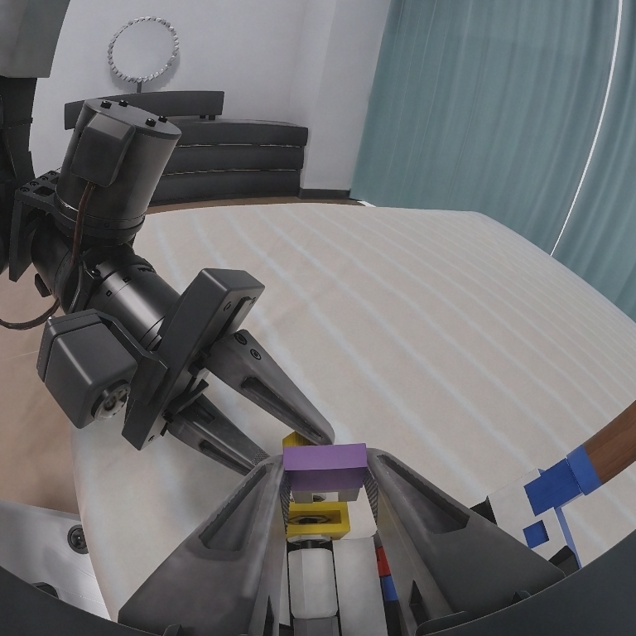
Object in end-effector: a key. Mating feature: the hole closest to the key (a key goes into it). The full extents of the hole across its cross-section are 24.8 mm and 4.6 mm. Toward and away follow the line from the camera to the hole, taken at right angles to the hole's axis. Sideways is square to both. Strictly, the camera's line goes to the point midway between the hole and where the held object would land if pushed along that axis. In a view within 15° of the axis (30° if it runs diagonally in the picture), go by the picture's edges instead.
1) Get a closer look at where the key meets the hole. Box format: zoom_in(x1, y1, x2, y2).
zoom_in(250, 410, 390, 550)
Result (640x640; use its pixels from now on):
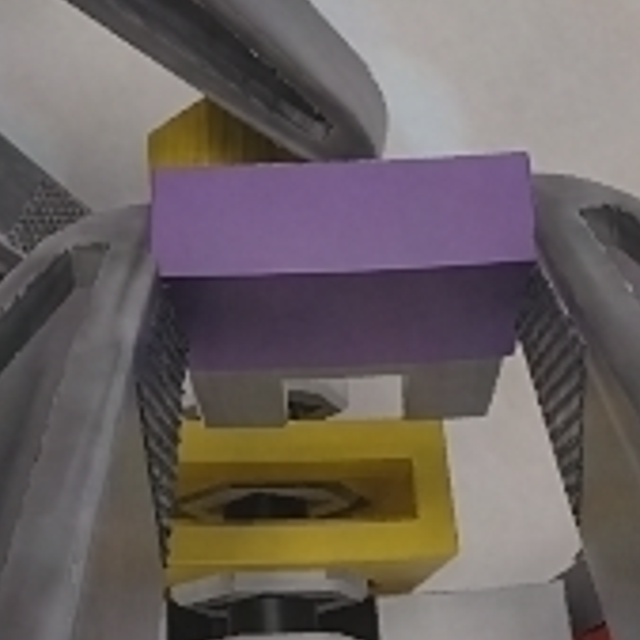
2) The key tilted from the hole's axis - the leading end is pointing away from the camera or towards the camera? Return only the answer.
away
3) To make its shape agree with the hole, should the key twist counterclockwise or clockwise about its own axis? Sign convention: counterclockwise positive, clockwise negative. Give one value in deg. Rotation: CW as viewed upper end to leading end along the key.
2
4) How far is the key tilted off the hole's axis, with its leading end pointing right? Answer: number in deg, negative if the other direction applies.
9
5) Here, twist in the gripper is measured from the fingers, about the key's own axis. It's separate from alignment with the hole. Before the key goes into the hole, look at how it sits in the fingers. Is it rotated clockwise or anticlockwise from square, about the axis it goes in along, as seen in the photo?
It's rotated clockwise from square.
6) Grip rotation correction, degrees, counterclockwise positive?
+2°
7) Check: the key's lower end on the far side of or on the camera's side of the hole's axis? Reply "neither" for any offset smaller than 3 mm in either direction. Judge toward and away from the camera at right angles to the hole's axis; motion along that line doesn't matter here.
far side
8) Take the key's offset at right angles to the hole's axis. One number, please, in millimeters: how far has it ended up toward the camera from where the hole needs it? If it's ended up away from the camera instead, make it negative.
-4.0 mm
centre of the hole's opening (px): [288, 493]
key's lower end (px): [345, 415]
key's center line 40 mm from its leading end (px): [343, 231]
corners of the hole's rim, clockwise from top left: [157, 462], [412, 459], [419, 518], [158, 524]
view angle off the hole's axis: 18 degrees
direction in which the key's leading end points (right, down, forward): [0.02, 0.78, 0.63]
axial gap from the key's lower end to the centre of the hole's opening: 15.7 mm
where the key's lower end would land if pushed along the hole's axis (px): [313, 463]
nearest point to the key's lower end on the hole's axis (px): [318, 447]
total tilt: 11 degrees
